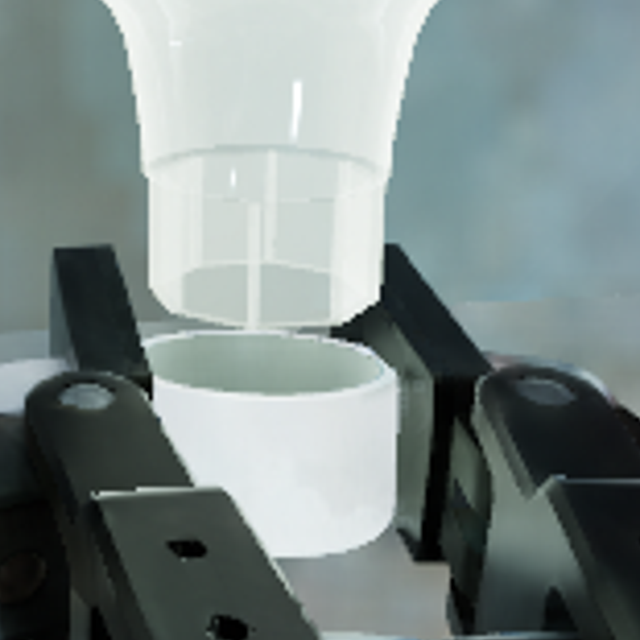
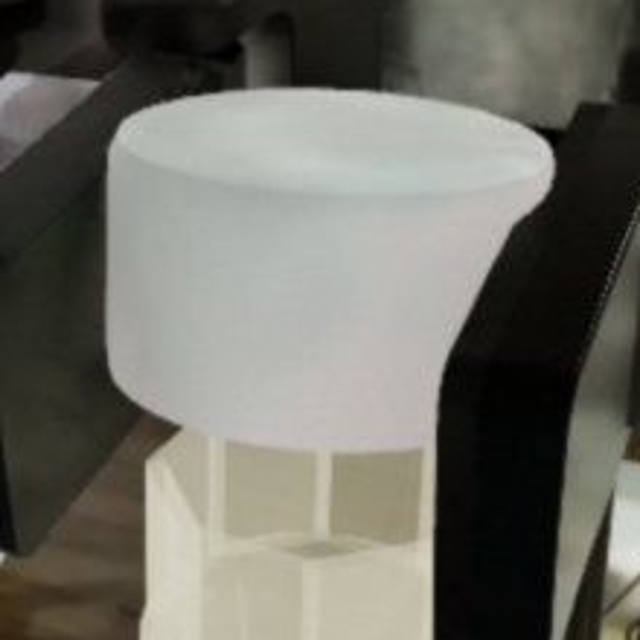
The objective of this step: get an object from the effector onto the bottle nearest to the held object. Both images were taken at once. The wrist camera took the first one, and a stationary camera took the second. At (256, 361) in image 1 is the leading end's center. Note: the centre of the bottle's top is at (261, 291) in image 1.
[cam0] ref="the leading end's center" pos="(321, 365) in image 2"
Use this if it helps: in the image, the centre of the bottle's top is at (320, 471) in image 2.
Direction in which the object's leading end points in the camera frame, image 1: [-0.01, -0.99, -0.12]

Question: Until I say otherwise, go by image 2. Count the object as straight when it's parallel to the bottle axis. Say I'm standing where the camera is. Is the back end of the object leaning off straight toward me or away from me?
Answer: Away

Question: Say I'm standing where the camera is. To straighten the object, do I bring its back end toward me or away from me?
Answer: Toward

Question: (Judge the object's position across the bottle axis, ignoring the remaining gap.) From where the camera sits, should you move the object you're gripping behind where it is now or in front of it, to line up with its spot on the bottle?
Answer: In front

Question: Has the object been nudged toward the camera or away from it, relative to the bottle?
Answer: Away from it
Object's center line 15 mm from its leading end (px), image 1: (253, 492)
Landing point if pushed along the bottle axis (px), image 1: (257, 298)
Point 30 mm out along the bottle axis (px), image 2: (334, 68)
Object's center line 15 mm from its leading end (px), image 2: (333, 159)
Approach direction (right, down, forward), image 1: [-0.02, -0.97, -0.23]
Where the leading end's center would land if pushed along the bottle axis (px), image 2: (318, 455)

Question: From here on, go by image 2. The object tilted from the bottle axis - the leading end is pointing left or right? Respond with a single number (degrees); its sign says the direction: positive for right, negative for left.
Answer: -1

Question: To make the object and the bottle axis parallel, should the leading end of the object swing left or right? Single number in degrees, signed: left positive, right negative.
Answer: -1

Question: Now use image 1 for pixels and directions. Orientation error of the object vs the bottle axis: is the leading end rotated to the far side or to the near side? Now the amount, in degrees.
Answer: Far side, 7°

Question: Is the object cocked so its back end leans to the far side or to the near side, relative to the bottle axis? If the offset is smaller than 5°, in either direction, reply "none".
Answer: Near side
